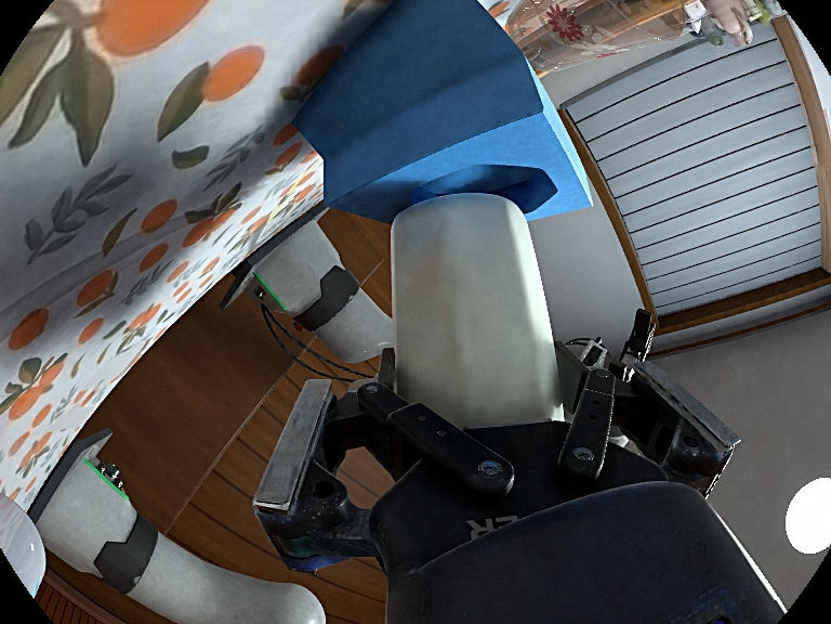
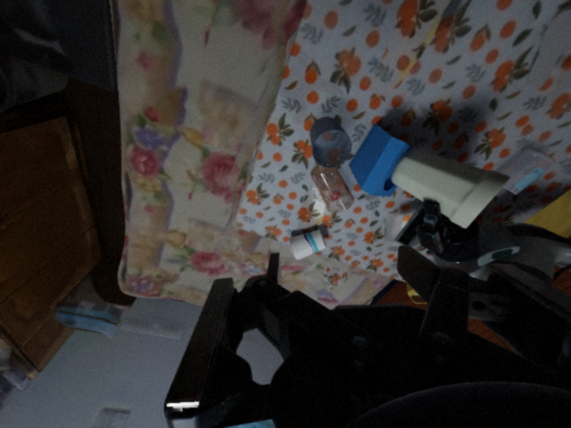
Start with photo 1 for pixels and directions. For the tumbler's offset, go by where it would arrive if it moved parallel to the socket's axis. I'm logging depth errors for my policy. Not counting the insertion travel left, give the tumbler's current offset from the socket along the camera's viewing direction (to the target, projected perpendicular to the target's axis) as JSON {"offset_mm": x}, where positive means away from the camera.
{"offset_mm": 11.8}
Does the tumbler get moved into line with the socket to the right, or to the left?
right
